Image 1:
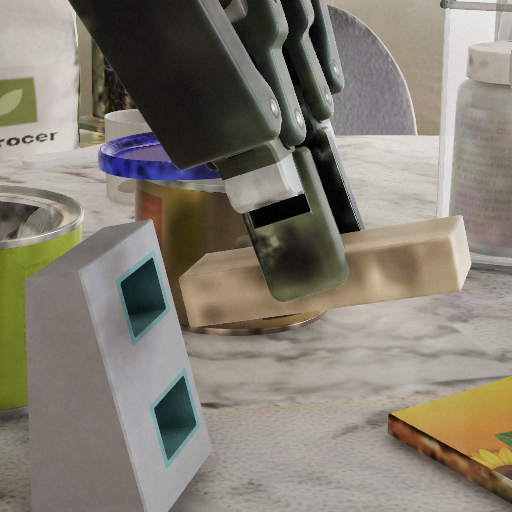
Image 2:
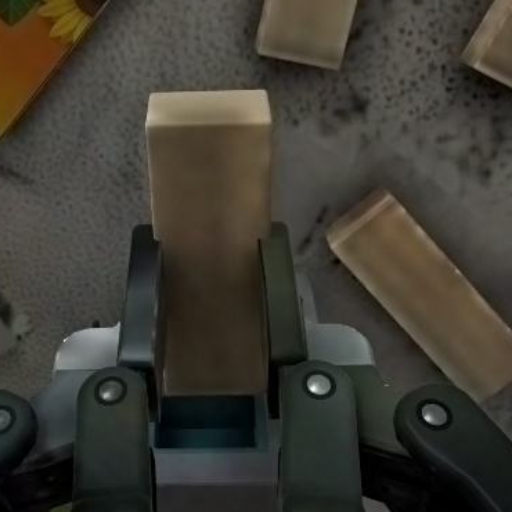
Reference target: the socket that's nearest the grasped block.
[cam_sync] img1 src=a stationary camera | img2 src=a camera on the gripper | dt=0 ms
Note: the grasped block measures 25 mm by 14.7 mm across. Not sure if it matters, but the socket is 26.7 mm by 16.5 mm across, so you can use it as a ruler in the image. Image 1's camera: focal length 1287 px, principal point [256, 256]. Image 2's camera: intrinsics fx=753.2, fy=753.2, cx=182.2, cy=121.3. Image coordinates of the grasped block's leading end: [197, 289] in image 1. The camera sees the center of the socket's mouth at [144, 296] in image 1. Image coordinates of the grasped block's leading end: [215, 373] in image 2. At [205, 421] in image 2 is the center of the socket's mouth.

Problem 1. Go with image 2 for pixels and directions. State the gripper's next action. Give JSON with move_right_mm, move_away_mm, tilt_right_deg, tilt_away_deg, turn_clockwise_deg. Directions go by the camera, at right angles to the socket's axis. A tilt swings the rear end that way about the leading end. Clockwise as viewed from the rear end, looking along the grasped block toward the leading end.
{"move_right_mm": -3.0, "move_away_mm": 0.2, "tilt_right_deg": 0, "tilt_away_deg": -1, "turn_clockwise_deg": 0}
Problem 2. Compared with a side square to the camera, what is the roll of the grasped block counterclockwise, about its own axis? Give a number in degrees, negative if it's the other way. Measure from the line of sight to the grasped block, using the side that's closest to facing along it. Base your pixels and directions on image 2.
0
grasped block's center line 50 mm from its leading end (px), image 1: [368, 265]
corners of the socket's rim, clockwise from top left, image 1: [119, 282], [152, 256], [166, 308], [134, 338]
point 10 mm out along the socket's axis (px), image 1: [175, 291]
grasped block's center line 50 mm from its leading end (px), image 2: [211, 208]
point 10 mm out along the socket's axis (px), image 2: [204, 394]
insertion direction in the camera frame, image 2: [0.04, 0.87, 0.49]
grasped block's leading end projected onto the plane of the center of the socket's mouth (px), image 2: [217, 421]
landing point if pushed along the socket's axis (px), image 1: [140, 299]
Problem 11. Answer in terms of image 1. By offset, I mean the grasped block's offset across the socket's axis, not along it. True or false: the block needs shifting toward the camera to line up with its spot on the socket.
False
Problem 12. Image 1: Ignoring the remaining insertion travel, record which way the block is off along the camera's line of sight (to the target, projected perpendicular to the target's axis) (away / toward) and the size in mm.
Toward, 3.0 mm
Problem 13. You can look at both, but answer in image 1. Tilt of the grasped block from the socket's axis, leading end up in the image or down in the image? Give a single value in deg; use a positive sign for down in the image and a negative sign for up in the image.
-1
